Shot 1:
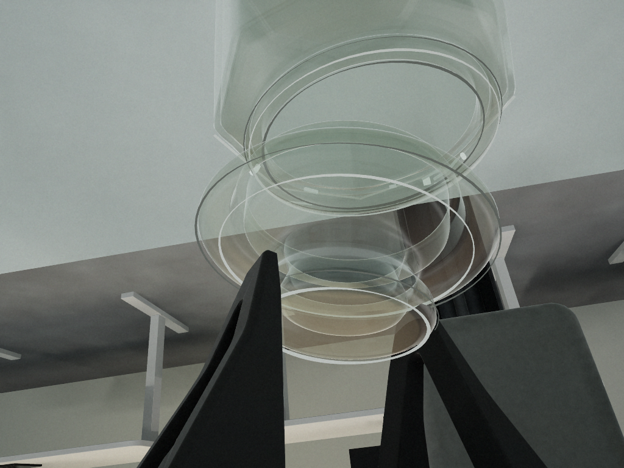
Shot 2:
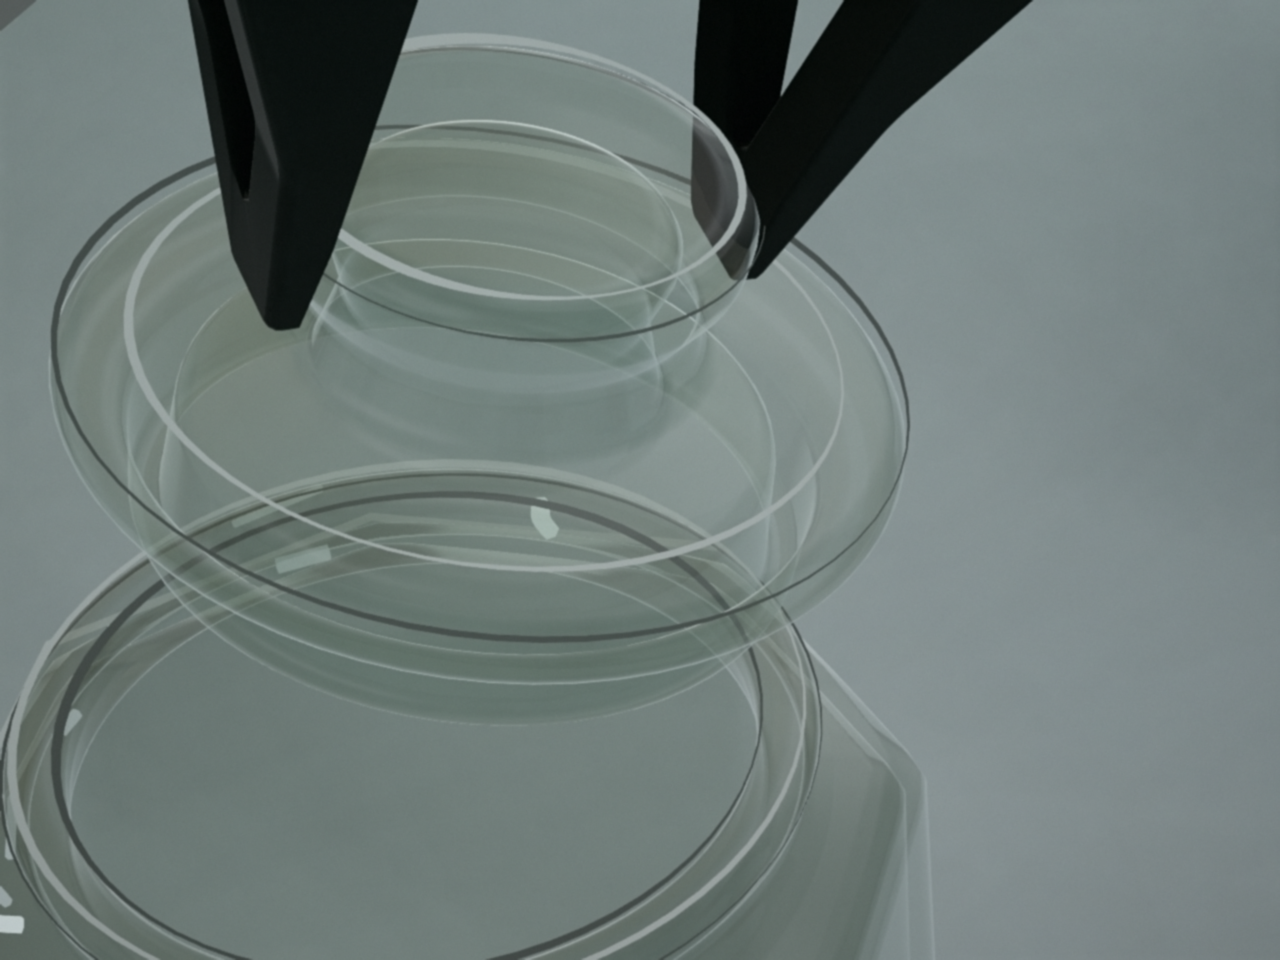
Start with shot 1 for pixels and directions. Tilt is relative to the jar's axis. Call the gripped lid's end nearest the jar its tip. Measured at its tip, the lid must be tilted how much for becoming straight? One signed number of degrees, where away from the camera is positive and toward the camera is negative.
-9°
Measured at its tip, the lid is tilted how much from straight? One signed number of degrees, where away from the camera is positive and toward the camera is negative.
+9°
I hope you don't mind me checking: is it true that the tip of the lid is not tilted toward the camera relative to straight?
Yes
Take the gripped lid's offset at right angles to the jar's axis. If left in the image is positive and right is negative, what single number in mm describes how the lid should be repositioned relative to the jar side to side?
-12.5 mm
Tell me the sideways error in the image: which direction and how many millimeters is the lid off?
Left, 12.5 mm
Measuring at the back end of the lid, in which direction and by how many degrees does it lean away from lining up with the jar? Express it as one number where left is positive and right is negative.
+8°
